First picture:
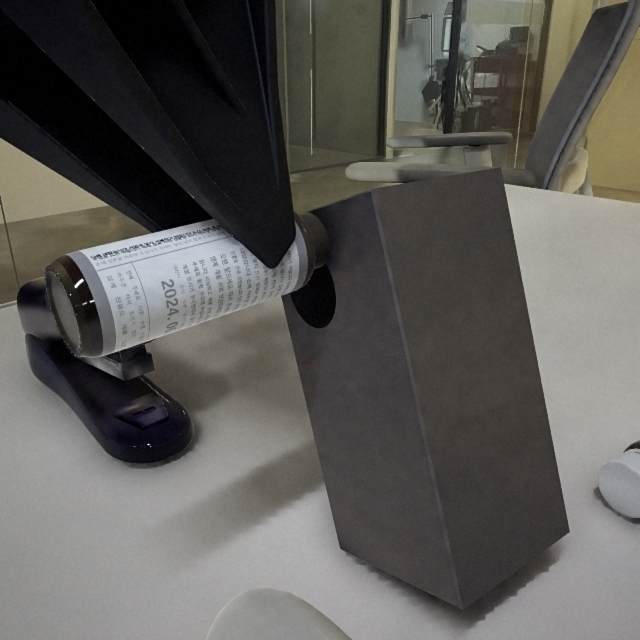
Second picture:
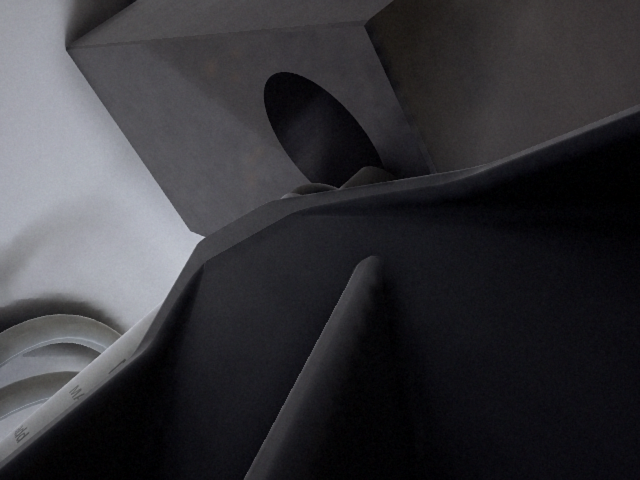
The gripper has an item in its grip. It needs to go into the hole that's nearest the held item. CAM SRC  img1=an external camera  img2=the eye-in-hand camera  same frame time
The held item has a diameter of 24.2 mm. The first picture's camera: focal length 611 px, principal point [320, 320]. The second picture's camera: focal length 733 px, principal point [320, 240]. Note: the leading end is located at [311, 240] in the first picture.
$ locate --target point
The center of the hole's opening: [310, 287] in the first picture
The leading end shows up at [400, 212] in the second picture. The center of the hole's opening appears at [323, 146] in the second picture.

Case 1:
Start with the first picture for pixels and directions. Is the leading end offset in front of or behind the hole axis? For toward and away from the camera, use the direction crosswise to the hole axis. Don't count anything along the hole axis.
in front
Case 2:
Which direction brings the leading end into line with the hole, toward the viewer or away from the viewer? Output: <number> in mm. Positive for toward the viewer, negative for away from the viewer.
-8.8
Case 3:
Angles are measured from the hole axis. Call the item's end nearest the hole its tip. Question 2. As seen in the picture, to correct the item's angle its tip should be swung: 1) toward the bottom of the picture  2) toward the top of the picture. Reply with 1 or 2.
1
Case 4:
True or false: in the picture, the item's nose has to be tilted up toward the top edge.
False
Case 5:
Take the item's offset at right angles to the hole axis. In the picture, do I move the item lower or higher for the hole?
Move it lower in the picture.
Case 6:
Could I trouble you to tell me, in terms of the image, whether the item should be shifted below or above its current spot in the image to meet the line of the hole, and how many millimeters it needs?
Below, 13.4 mm
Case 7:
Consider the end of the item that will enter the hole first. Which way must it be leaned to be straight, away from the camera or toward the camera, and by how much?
Toward the camera, 2°
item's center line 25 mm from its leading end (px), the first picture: [236, 261]
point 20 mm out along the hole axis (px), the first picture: [252, 303]
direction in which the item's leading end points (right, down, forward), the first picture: [0.77, -0.30, 0.56]
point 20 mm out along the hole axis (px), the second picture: [222, 232]
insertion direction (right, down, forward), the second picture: [0.69, -0.63, 0.35]
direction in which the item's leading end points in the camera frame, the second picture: [0.71, -0.64, 0.29]
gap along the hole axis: 1.6 mm
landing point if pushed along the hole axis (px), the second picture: [407, 205]
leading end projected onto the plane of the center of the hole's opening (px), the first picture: [315, 239]
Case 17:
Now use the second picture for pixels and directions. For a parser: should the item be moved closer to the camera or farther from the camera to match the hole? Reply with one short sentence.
It should be moved farther from the camera.
